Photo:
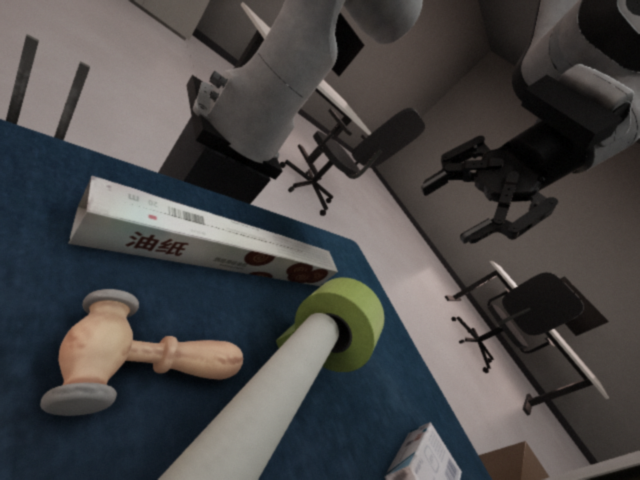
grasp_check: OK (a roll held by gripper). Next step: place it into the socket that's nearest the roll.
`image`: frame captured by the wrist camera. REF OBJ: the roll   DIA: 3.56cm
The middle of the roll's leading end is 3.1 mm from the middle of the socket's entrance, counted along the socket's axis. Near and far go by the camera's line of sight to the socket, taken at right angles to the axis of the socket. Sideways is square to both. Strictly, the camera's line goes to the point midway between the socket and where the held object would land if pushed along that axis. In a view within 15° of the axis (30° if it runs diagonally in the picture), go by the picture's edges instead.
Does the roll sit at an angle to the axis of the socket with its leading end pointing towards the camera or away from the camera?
Away
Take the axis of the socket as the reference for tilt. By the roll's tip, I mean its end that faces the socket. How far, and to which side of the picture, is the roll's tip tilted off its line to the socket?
2.2° to the left
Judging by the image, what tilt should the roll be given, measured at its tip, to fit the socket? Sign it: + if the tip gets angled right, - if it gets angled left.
2.2°
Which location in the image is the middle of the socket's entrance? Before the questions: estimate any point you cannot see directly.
(331, 333)
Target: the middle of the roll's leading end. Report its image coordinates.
(321, 330)
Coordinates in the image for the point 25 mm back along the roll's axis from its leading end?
(312, 342)
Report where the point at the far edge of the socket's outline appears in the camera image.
(322, 344)
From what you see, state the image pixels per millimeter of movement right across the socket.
1.1
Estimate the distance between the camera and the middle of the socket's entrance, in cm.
28.6 cm
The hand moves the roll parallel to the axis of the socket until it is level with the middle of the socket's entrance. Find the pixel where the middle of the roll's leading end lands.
(322, 328)
